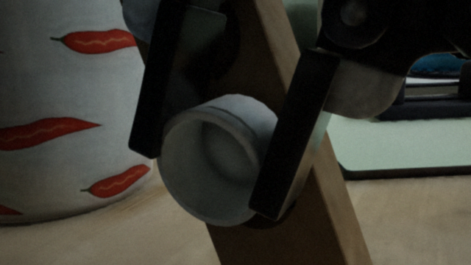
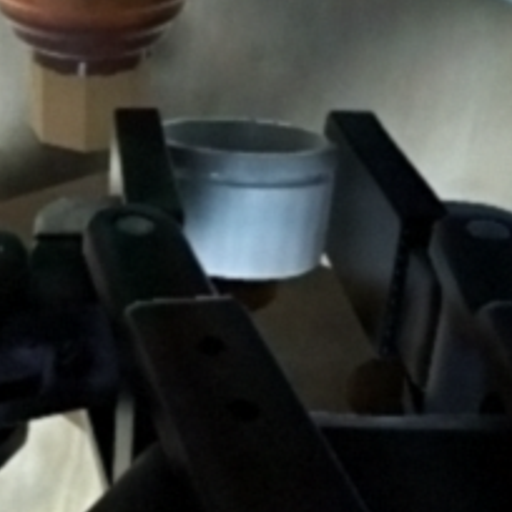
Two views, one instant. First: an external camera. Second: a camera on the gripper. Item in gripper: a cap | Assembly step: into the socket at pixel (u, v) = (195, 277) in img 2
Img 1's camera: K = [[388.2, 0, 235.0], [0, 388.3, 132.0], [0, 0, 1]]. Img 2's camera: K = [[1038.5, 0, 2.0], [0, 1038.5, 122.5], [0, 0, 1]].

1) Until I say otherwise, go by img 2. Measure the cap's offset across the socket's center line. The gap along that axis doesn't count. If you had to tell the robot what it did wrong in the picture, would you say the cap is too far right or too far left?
I'd say it's too far right.
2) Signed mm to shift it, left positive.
6 mm
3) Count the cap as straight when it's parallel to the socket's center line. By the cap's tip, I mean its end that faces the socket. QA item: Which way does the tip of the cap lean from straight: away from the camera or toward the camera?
The tip leans 8° toward the camera.
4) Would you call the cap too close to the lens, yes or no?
Yes
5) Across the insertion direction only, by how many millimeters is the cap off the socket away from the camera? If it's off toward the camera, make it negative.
-19 mm
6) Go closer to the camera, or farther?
Farther.
